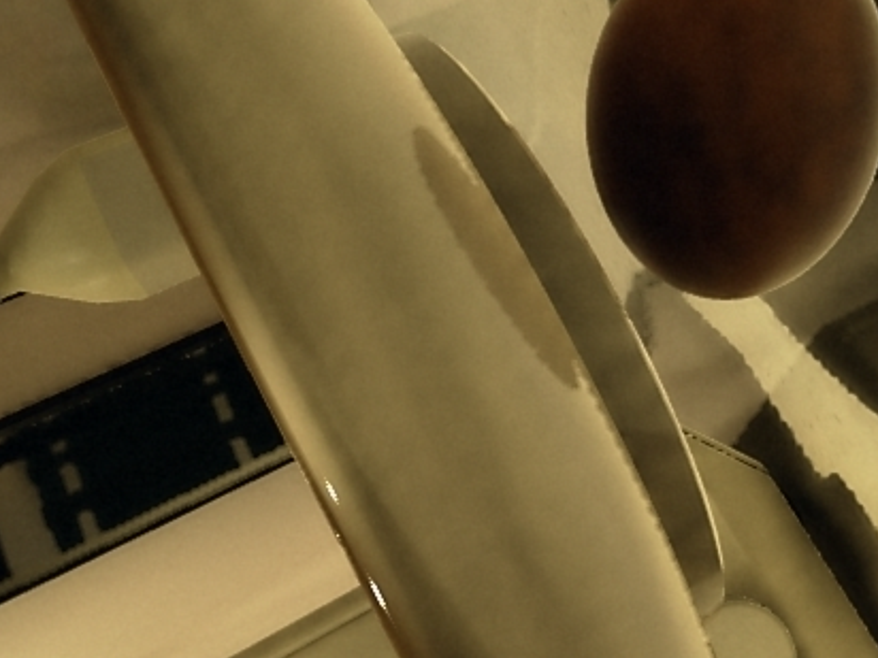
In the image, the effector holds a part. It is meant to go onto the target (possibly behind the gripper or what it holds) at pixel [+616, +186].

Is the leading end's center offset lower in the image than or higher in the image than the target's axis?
lower
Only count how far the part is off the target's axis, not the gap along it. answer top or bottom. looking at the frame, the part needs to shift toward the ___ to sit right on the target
top
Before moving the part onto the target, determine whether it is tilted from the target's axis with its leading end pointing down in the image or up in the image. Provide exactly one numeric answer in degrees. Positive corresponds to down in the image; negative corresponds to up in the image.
-2
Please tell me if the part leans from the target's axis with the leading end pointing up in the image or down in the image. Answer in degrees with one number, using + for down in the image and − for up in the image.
-2
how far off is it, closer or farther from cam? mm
farther, 4.9 mm
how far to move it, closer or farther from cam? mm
closer, 4.9 mm
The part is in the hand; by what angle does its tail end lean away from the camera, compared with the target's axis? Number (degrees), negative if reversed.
+1
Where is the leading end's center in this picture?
(546, 330)
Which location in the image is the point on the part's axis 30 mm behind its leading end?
(345, 436)
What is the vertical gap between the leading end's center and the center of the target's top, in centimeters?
1.64 cm
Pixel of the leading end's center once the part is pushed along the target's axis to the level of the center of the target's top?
(648, 280)
